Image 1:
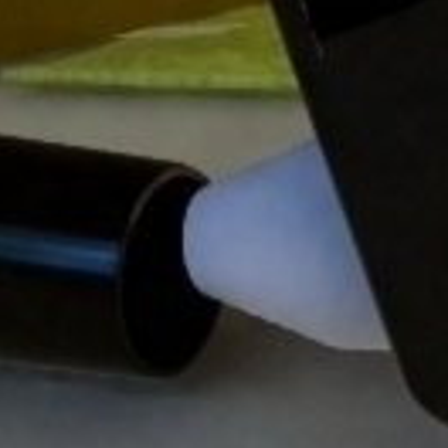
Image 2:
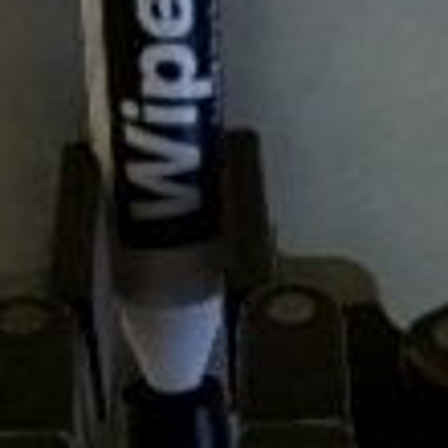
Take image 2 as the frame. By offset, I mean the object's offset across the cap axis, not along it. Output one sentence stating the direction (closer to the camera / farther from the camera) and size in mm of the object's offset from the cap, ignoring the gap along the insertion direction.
The object is 3.2 mm closer to the camera.
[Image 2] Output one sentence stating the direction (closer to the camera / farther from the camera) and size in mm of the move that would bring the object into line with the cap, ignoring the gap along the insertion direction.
Move it 3.2 mm farther from the camera.
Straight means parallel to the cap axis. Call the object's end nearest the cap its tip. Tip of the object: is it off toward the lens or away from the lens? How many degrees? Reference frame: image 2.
Away from the lens, 7°
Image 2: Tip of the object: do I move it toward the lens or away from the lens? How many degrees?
Toward the lens, 7°
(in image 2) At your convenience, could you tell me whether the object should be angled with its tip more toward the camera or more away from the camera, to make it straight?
Toward
